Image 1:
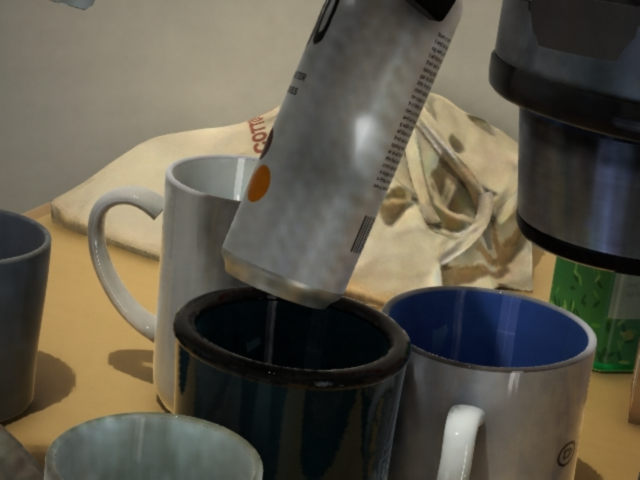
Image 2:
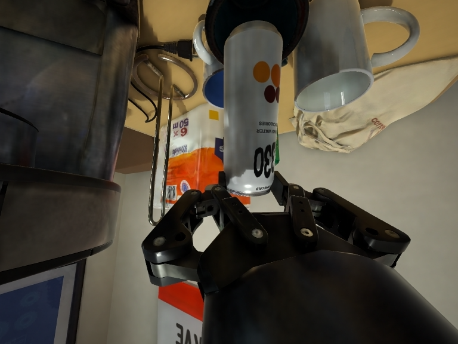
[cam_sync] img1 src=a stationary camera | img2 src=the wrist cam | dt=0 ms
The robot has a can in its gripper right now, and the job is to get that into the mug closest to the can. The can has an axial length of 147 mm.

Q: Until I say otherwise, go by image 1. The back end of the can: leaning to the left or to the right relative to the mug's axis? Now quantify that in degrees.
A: 15° right
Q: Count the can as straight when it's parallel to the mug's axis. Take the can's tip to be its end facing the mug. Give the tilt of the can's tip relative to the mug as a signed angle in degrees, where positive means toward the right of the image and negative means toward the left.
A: -15°
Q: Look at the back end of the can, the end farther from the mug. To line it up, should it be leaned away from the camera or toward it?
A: Toward it
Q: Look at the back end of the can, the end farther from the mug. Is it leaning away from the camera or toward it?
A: Away
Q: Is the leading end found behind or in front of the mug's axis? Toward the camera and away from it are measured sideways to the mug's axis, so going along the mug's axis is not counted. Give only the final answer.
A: in front
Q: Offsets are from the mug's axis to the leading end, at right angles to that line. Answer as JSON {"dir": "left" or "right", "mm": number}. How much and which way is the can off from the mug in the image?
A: {"dir": "left", "mm": 9.2}
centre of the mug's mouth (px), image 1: (292, 328)
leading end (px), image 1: (275, 288)
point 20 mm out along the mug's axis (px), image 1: (297, 284)
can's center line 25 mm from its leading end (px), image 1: (297, 233)
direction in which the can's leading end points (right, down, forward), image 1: [-0.37, 0.93, 0.08]
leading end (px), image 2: (252, 38)
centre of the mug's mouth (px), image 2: (253, 35)
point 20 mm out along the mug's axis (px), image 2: (254, 51)
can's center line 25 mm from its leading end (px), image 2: (252, 67)
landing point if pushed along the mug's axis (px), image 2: (252, 19)
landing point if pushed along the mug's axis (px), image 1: (269, 336)
